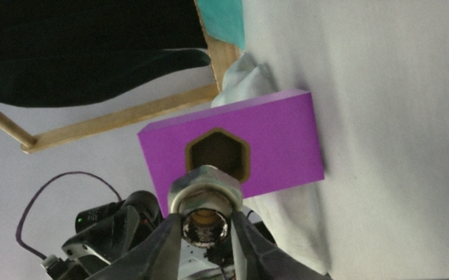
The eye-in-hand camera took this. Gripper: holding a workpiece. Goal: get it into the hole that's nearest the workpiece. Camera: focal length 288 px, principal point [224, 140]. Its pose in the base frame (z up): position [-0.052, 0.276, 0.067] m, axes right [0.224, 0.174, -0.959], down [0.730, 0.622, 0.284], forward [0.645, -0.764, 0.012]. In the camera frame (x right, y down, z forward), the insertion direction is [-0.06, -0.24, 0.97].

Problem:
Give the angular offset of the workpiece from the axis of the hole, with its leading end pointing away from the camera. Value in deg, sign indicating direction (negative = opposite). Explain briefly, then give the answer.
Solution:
If it were straight, the workpiece would be seen about 21° from end-on
It's seen about 29° from end-on
Its tail end leans 29 - 21 = 8° away from the camera, so its leading end points toward the camera
Final answer: -8
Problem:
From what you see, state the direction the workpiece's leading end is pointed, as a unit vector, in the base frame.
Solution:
[0.33, -0.94, -0.05]
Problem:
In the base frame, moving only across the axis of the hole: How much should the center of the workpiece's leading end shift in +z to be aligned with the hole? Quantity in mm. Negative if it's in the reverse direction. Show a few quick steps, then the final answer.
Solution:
Move right ≈ 8.3 mm, along [0.21, 0.11, -0.97]
Move away from the camera ≈ -1.1 mm, along [0.87, 0.43, 0.24]
z: 8.3 × -0.97 + -1.1 × 0.24 = -8.3 mm
Final answer: -8.3
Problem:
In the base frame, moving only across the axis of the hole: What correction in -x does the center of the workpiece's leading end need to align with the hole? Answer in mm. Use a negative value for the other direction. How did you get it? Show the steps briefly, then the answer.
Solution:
Move right ≈ 8.3 mm, along [0.21, 0.11, -0.97]
Move away from the camera ≈ -1.1 mm, along [0.87, 0.43, 0.24]
x: 8.3 × 0.21 + -1.1 × 0.87 = 0.8 mm
Final answer: -0.8
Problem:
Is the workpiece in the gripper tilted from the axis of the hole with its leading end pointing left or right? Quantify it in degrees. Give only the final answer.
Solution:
1° right
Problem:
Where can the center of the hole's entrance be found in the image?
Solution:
[218, 162]
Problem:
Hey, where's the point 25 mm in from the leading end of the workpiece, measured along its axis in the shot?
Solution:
[206, 198]
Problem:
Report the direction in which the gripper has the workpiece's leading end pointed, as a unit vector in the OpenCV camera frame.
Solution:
[-0.04, -0.36, 0.93]
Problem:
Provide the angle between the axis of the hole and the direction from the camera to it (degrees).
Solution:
18
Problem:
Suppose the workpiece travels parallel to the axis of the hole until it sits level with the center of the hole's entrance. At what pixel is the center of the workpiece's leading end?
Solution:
[207, 164]
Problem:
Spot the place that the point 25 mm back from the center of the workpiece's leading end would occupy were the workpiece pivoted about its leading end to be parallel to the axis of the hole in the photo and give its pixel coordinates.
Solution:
[206, 193]
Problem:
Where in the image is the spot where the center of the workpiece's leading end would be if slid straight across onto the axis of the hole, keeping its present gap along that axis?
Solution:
[219, 175]
